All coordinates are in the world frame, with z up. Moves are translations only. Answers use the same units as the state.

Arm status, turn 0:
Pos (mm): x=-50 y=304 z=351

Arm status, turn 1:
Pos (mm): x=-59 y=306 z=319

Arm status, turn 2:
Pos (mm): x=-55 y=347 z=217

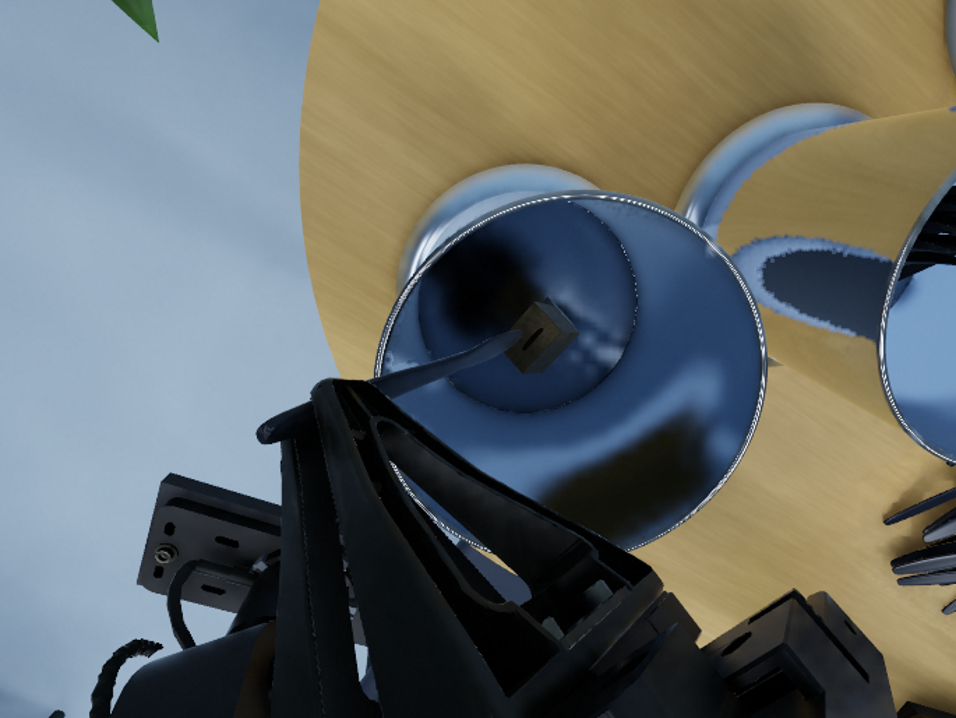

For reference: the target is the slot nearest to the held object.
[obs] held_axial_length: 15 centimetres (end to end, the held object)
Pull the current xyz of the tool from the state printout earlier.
x=-55 y=347 z=217

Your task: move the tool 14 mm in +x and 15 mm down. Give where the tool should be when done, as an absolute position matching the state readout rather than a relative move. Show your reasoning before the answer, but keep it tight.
Now at x=-55 y=347 z=217
Move by x=14 y=0 z=-15
x: -55 + 14 = -41
y: 347 + 0 = 347
z: 217 - 15 = 202
Final answer: x=-41 y=347 z=202
